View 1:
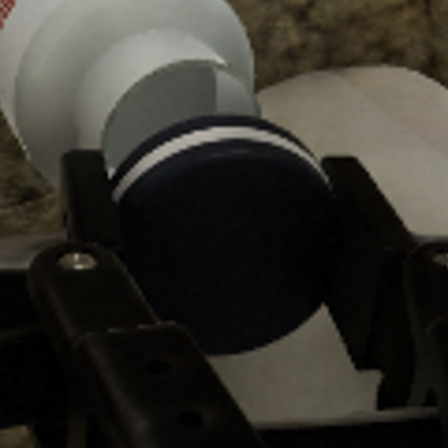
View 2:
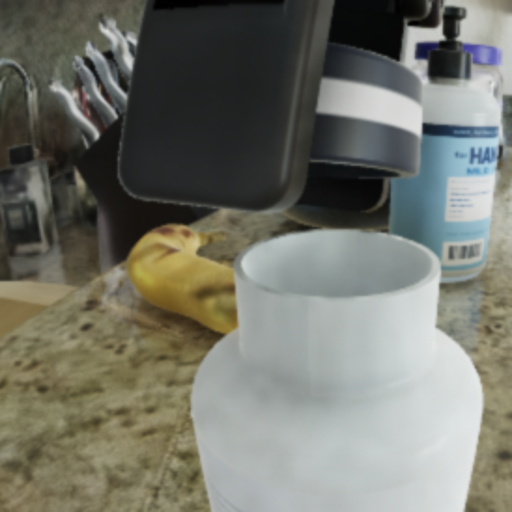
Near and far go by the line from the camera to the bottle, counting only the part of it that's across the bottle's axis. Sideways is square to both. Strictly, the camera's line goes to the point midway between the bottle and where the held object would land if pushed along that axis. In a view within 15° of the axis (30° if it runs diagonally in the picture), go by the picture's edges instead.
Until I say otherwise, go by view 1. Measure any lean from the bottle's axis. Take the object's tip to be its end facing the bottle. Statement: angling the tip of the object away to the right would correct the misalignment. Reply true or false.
false
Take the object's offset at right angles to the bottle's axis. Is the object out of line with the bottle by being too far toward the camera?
No
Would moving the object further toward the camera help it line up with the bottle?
Yes
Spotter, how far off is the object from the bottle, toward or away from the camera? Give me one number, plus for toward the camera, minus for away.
-7 mm
